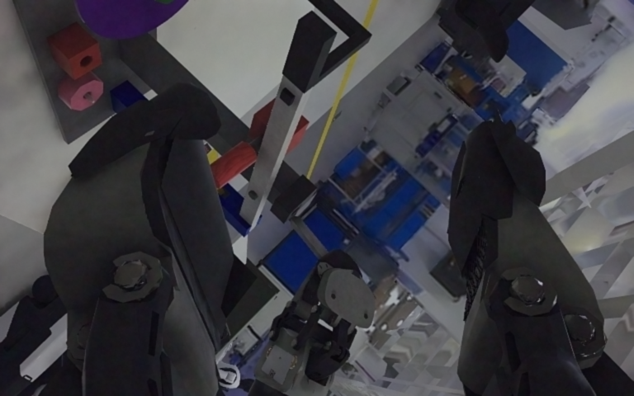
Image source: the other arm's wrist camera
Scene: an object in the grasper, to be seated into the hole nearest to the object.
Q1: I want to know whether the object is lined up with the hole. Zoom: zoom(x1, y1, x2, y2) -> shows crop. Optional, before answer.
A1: zoom(240, 170, 340, 270)
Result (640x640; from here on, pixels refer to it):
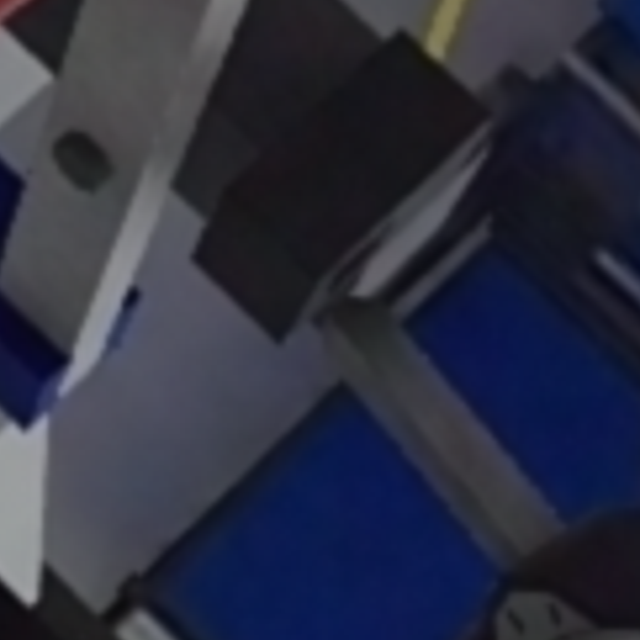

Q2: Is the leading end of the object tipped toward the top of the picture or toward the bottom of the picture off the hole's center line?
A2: up

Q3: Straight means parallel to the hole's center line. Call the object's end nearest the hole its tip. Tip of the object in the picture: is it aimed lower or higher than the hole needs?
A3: higher

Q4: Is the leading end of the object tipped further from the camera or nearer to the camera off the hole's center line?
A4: further

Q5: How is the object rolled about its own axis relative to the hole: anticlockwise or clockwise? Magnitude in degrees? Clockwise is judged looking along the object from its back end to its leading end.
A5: Unclear from this view: probably between 17° clockwise and 26° anticlockwise. A closer look or another angle would help.
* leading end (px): [336, 309]
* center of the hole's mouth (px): [359, 258]
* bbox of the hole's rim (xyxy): [324, 218, 394, 297]
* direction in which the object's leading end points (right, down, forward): [-0.62, -0.73, 0.27]
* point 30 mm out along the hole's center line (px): [500, 392]
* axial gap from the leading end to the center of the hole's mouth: 2.4 mm
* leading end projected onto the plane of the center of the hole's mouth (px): [325, 298]
